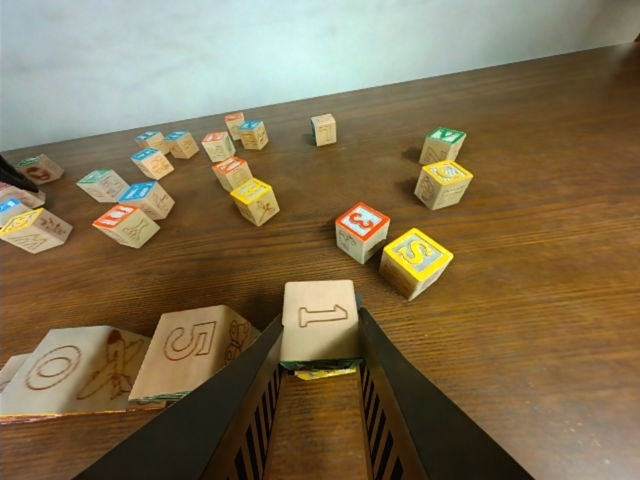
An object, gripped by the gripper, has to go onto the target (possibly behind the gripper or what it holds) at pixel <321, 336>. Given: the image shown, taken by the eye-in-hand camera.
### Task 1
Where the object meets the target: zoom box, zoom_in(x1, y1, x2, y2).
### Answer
zoom_in(260, 270, 420, 430)
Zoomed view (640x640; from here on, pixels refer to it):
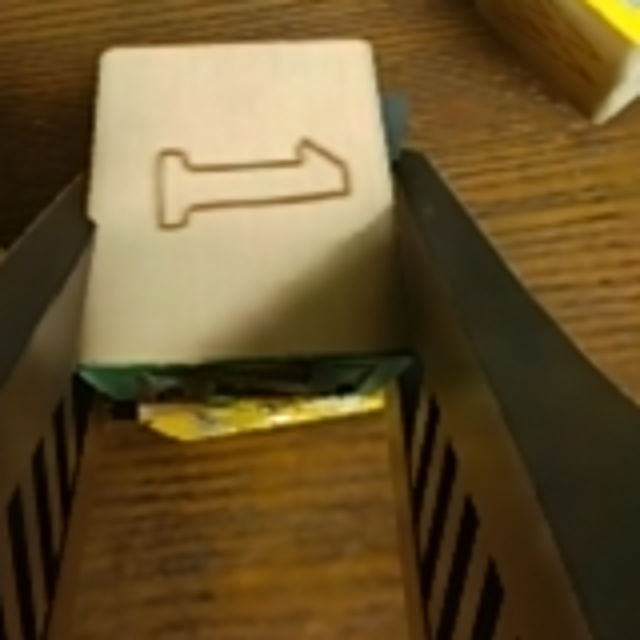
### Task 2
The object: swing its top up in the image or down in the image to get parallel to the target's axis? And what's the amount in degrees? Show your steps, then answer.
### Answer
Leading end at [243, 260]
20 mm back along its center line: [241, 212]
If it were straight, that would be at [222, 212]
The difference has a component of 0.3 px up in the image
At about 9.86 px/mm, that's 0.3 / 9.86 = 0.0 mm
Its top leans asin(0.0 / 20) = 0° that way
So: 0°
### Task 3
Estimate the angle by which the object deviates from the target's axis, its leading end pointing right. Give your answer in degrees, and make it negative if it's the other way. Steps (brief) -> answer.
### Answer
Leading end at [243, 260]
20 mm back along its center line: [241, 212]
If it were straight, that would be at [222, 212]
The difference has a component of 18.8 px right
At about 9.38 px/mm, that's 18.8 / 9.38 = 2.0 mm
Its top leans asin(2.0 / 20) = 6° that way, so its leading end points left
So: -6
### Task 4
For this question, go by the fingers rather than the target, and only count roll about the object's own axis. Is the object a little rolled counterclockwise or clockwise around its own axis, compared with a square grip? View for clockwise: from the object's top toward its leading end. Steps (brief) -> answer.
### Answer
Across its leading end, its midline runs from [126, 264] to [360, 255]
Square in the fingers, that would run from [126, 260] to [360, 259]
So it's rolled about 2° counterclockwise
So: counterclockwise
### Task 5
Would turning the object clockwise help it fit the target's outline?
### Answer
No.
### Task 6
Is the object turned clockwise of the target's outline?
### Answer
Yes.
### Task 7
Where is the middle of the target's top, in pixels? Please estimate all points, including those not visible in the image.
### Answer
[247, 265]
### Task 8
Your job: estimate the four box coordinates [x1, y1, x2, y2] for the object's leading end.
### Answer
[119, 138, 377, 407]
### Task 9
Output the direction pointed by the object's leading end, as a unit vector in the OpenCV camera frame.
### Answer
[0.01, 0.63, 0.78]
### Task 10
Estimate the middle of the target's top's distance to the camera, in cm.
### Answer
11.3 cm
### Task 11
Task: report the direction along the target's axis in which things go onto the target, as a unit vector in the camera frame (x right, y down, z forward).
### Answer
[0.11, 0.62, 0.77]
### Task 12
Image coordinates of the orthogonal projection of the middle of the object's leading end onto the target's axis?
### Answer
[244, 258]
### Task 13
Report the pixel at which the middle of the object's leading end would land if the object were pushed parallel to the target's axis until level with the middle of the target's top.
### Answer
[246, 266]
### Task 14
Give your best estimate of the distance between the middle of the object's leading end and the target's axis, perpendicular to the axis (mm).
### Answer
0.2 mm
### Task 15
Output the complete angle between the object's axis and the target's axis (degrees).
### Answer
6°
